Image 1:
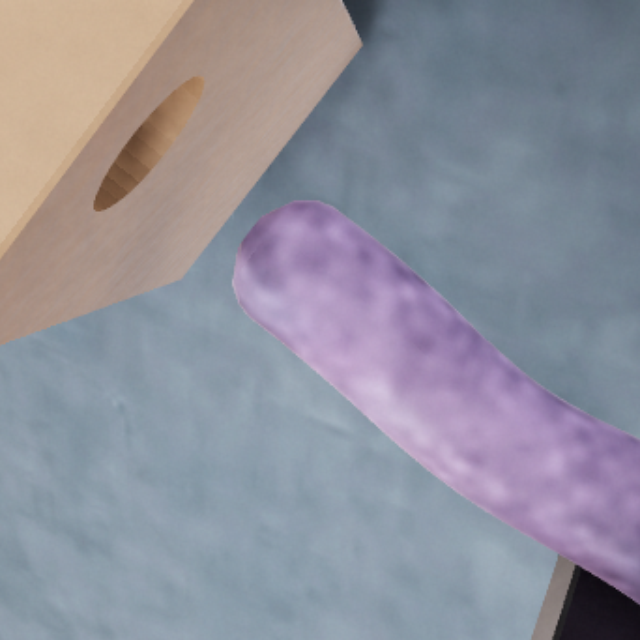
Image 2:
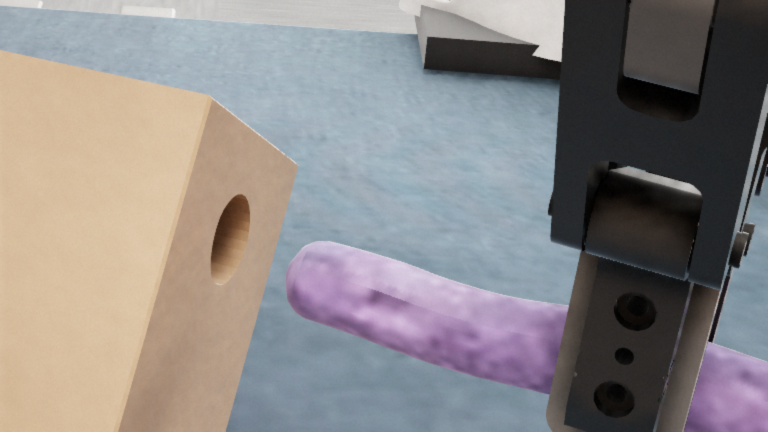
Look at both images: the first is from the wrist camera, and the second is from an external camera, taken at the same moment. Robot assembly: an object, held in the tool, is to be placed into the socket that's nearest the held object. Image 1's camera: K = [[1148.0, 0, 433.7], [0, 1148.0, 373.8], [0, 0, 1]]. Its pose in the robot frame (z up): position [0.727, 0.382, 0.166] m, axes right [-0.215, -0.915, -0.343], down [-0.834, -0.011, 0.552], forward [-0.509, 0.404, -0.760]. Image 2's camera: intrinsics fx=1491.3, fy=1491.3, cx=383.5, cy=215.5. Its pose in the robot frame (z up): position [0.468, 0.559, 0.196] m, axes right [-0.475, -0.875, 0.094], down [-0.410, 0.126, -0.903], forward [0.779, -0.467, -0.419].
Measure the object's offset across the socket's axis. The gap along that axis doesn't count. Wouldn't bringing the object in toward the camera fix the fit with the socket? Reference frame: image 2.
No
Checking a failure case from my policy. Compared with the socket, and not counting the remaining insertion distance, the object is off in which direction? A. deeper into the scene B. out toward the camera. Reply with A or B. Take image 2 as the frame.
B
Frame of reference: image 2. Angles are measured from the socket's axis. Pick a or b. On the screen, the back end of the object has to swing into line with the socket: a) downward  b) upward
b
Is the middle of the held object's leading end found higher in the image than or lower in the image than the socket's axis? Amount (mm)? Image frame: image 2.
Lower, 3 mm
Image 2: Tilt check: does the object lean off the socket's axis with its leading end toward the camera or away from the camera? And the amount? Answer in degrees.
Away, 1.9°
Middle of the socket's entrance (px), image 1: (150, 144)
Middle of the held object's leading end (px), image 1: (252, 227)
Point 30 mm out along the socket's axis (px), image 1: (380, 329)
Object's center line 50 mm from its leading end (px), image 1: (599, 515)
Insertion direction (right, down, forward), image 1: [-0.78, -0.62, -0.10]
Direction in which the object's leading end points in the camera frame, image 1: [-0.76, -0.63, -0.18]
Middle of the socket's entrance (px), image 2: (230, 240)
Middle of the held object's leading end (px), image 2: (290, 270)
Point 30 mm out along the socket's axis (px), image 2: (384, 277)
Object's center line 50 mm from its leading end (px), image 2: (552, 355)
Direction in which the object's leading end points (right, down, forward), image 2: [-0.91, -0.28, 0.29]
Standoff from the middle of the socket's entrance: 13 mm
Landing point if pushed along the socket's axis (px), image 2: (225, 254)
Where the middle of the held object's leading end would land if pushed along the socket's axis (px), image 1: (154, 149)
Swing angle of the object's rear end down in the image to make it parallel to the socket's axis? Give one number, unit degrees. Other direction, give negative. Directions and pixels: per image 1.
-1.0
